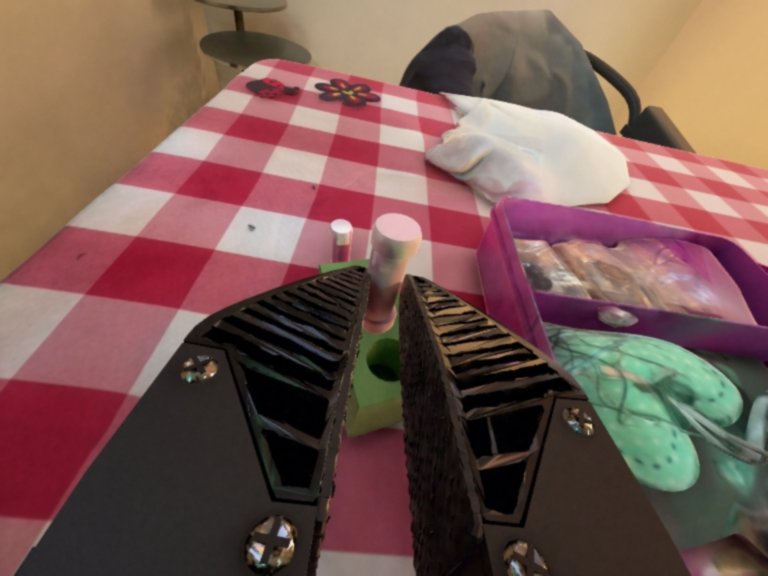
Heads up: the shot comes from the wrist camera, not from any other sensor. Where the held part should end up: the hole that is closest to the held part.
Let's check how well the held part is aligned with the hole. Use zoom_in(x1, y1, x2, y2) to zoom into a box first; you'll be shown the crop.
zoom_in(230, 200, 480, 450)
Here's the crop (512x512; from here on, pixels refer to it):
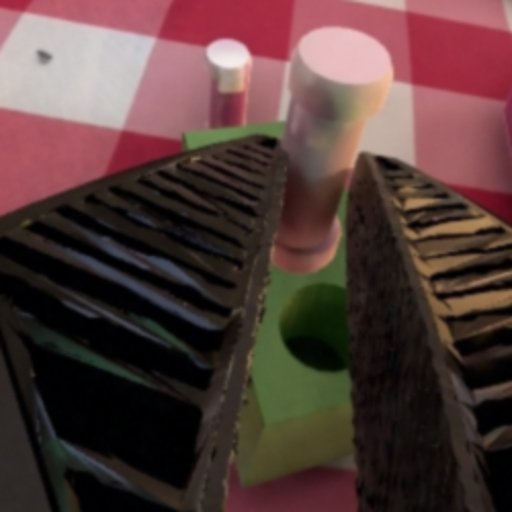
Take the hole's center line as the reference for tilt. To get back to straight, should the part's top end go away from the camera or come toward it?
Toward
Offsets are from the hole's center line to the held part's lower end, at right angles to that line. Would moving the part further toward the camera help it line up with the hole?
Yes
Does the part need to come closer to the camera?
Yes.
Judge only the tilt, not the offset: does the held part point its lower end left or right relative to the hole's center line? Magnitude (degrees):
1° right
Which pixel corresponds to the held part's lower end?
(297, 246)
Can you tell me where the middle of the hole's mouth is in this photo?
(327, 325)
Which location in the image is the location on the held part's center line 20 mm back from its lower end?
(319, 163)
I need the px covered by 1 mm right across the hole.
5.4
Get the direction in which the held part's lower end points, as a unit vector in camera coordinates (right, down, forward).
[-0.17, 0.67, 0.73]
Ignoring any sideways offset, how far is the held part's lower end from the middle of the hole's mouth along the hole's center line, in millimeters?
19.0 mm
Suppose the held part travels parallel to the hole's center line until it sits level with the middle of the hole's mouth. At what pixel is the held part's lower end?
(282, 300)
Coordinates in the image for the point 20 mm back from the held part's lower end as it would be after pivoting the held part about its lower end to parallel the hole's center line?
(319, 169)
